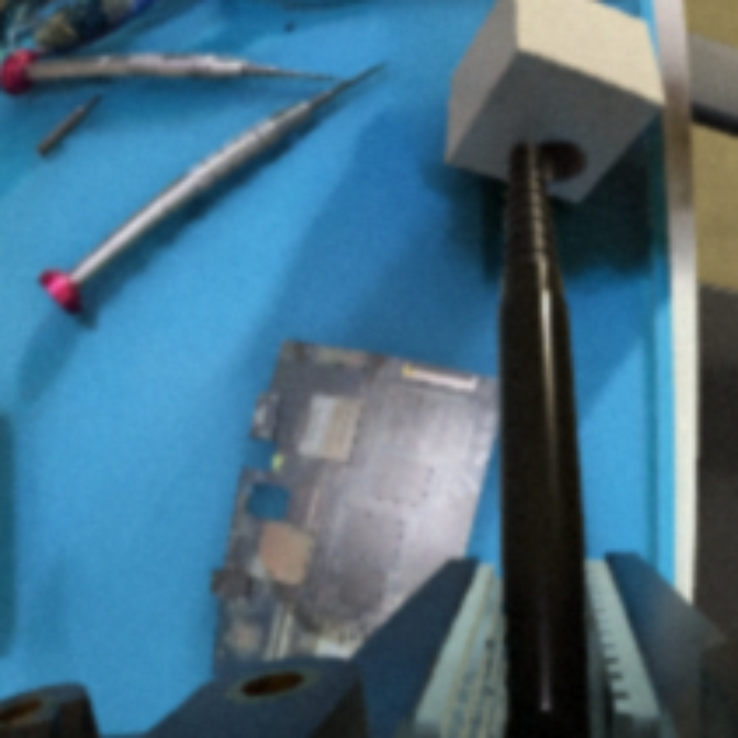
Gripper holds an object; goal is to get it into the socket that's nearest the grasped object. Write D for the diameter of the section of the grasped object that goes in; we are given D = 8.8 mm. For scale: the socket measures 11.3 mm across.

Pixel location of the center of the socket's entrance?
[556, 161]
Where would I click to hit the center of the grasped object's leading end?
[524, 150]
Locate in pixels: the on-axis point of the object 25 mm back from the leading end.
[529, 236]
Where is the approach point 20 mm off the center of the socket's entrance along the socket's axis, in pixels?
[560, 223]
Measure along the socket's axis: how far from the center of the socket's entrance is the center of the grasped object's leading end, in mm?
3.5 mm
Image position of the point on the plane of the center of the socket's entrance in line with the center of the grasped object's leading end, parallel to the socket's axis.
[524, 139]
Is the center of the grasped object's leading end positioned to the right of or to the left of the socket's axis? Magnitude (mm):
Left, 6.0 mm
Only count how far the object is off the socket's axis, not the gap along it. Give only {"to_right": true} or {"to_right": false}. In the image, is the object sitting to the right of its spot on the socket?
{"to_right": false}
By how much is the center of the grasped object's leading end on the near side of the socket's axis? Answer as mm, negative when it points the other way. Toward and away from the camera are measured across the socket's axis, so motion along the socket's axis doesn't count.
+6.5
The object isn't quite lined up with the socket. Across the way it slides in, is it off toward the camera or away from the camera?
toward
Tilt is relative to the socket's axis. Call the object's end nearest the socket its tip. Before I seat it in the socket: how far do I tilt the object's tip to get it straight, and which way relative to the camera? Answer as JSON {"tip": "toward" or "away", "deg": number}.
{"tip": "away", "deg": 2.5}
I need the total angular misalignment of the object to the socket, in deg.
2.6°
